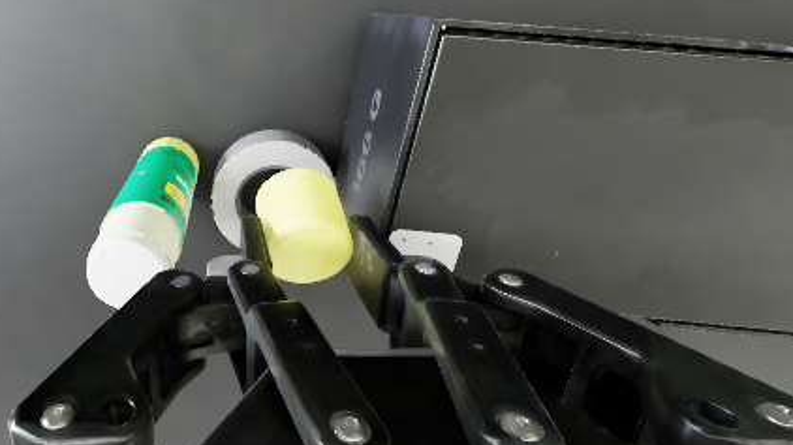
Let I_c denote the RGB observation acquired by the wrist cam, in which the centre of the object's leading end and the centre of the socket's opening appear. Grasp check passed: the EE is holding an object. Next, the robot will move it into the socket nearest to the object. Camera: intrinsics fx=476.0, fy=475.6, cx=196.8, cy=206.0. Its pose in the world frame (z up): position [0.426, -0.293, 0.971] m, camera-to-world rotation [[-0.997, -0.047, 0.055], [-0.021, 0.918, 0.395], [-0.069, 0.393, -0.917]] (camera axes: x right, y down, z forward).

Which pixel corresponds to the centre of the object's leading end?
[296, 200]

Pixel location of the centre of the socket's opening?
[274, 202]

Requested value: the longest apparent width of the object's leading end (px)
82

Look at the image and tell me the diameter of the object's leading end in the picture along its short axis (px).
60

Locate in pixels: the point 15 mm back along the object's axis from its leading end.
[301, 227]

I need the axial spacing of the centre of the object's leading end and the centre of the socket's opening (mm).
39.9

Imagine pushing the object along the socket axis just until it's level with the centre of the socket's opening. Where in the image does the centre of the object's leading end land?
[285, 167]

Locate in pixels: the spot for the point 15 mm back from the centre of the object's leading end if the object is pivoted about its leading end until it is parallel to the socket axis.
[301, 216]

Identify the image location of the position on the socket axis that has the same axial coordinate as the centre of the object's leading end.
[282, 240]

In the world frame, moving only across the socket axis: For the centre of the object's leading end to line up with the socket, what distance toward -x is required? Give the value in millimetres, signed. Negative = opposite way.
-3.8

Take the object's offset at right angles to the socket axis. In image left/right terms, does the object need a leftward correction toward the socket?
Yes

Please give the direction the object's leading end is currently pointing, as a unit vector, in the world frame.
[0.05, -0.30, -0.95]

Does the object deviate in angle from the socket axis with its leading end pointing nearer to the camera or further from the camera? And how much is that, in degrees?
17° nearer

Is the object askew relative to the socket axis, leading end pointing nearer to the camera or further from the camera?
Nearer

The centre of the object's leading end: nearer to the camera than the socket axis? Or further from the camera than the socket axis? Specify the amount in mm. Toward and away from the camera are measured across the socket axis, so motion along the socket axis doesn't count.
15.6 mm nearer

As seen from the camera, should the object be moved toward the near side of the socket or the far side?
far

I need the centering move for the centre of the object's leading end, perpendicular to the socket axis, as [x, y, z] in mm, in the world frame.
[3.8, 17.7, 0.0]
